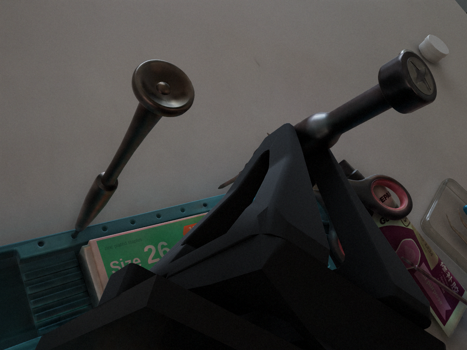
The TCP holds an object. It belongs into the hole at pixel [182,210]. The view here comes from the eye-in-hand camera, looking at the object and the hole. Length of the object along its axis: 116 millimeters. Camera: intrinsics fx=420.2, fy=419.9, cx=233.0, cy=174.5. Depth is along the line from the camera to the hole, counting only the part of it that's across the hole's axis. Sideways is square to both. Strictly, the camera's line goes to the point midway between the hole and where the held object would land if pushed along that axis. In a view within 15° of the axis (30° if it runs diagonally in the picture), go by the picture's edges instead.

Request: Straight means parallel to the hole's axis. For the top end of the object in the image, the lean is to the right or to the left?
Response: right
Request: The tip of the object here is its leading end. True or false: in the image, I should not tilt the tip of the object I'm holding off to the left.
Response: True
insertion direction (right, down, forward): [-0.43, 0.51, 0.74]
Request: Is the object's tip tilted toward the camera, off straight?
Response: No.
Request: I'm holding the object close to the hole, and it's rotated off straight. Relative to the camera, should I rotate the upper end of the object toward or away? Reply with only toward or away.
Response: away
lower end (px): [218, 188]
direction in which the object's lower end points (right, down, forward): [-0.56, 0.32, 0.76]
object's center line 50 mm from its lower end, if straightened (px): [266, 131]
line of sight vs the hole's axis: 34.0 deg
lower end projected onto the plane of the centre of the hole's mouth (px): [196, 214]
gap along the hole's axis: 31 mm
